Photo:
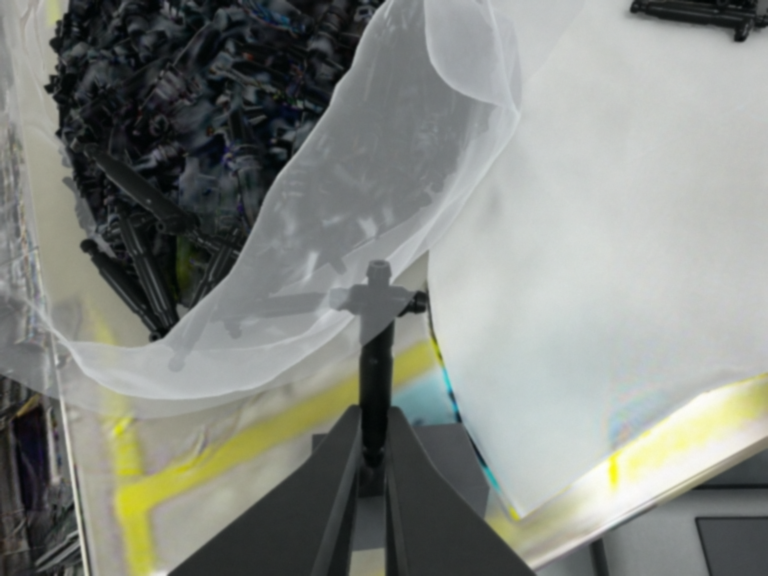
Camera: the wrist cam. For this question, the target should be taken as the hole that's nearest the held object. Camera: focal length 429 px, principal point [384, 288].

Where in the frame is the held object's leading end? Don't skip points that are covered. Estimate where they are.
[373, 462]

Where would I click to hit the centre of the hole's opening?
[355, 472]

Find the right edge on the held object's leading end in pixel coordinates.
[383, 462]

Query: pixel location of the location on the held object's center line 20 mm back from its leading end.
[374, 404]

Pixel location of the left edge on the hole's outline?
[338, 473]

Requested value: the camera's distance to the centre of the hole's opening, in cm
12.5 cm

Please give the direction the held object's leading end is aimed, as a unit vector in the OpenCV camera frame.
[-0.03, 0.91, 0.42]

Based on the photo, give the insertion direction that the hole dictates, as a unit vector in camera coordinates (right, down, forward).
[-0.02, 0.91, 0.42]

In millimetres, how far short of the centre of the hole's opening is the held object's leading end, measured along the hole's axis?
1.7 mm

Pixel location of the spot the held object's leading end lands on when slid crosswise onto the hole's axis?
[355, 468]

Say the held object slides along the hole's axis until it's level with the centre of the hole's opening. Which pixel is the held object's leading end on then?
[373, 467]

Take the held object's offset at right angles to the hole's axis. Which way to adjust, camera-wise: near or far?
Near.
